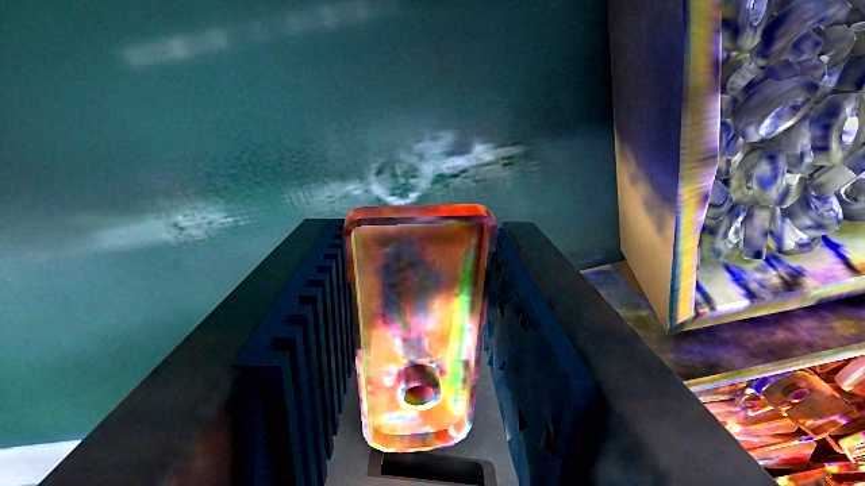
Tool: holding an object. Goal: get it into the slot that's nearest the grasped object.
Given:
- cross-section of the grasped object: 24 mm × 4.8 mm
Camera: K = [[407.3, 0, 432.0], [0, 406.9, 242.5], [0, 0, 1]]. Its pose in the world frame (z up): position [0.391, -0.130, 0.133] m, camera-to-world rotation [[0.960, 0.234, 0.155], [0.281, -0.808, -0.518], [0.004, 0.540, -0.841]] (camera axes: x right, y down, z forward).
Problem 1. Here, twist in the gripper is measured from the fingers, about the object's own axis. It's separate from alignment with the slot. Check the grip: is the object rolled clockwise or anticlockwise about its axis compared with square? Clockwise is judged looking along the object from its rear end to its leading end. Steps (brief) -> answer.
Across its leading end, its midline runs from (381, 444) to (452, 438)
Square in the fingers, that would run from (381, 441) to (452, 441)
So it's rolled about 5° anticlockwise
=> Anticlockwise
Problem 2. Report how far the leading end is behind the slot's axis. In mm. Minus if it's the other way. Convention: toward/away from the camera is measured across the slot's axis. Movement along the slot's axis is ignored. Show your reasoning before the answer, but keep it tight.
Leading end at (417, 441), slot at (433, 468)
Gap along the axis ≈ 5.5 mm
Pushed straight in, it lands at (413, 453)
Its miss has a component of 5.1 px away from the viewer
Scale that way ≈ 3.99 px/mm
Offset = 5.1 / 3.99 = 1.3 mm
=> 1.3
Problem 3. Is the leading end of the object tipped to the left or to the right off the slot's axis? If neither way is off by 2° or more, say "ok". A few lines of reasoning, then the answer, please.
Leading end at (417, 441)
50 mm back along its center line: (420, 271)
If it were straight, that would be at (470, 275)
The difference has a component of 47.7 px to the left
At about 5.84 px/mm, that's 47.7 / 5.84 = 8.2 mm
Its rear end leans asin(8.2 / 50) = 9° that way, so its leading end points to the right
=> Right
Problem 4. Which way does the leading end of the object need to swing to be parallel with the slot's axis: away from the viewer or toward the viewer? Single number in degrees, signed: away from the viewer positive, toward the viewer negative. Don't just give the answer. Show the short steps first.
If it were straight, the object would be seen about 33° from end-on
It's seen about 31° from end-on
Its rear end leans 33 - 31 = 2° toward the viewer, so its leading end points away from the viewer
=> -2
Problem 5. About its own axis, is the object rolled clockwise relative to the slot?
No
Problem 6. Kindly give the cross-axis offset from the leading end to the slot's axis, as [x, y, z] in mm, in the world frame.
[5.0, 0.4, 3.0]
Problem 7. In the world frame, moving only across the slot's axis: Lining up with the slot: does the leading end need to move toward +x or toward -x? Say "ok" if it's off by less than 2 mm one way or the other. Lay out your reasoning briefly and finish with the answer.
Move to the right ≈ 5.7 mm, along [0.95, 0.08, 0.31]
Move away from the viewer ≈ -1.3 mm, along [0.31, 0.03, -0.95]
x: 5.7 × 0.95 + -1.3 × 0.31 = 5.0 mm
=> +x
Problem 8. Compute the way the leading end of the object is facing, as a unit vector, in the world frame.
[0.25, -0.97, 0.00]
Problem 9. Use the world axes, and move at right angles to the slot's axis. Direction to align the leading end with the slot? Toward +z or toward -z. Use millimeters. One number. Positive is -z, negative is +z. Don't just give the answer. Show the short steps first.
Move to the right ≈ 5.7 mm, along [0.95, 0.08, 0.31]
Move away from the viewer ≈ -1.3 mm, along [0.31, 0.03, -0.95]
z: 5.7 × 0.31 + -1.3 × -0.95 = 3.0 mm
=> -3.0
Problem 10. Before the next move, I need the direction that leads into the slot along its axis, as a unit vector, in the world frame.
[0.08, -1.00, 0.00]
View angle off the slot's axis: 31°
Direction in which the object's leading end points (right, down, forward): [-0.03, 0.84, 0.54]
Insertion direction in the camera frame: [-0.20, 0.82, 0.53]
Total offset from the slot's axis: 5.8 mm
